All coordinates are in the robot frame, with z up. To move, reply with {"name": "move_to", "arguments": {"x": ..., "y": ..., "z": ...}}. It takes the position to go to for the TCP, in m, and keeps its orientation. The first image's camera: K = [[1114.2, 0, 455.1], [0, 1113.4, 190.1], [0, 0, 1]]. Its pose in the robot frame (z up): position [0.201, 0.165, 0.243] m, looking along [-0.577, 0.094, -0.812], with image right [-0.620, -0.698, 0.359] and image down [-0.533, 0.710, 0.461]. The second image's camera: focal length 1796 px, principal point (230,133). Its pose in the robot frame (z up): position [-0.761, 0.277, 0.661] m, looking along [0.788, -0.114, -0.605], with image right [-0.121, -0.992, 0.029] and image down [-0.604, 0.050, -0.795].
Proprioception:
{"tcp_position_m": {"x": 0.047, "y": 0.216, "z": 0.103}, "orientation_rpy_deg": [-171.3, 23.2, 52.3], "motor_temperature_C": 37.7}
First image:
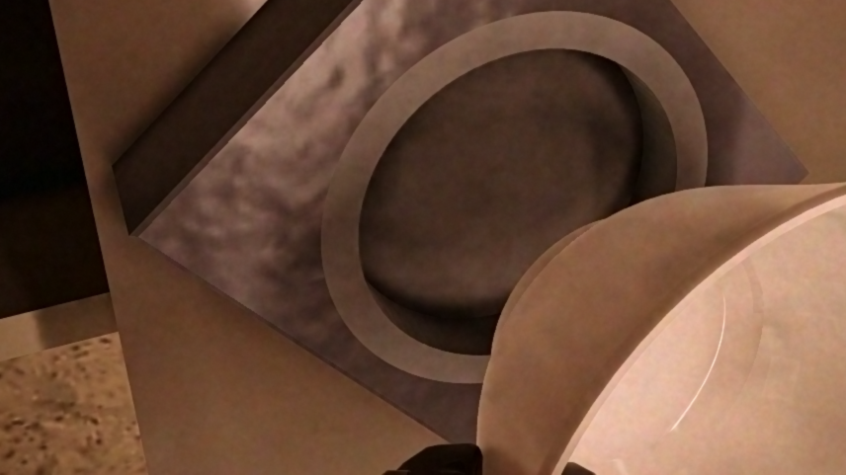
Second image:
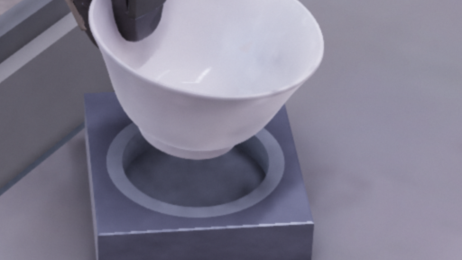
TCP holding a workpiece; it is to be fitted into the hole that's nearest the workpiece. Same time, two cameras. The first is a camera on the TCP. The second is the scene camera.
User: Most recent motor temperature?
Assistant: 37.7 C
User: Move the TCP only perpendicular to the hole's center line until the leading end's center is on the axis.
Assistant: {"name": "move_to", "arguments": {"x": 0.060, "y": 0.210, "z": 0.103}}
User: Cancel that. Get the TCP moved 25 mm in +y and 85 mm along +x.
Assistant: {"name": "move_to", "arguments": {"x": 0.132, "y": 0.241, "z": 0.103}}
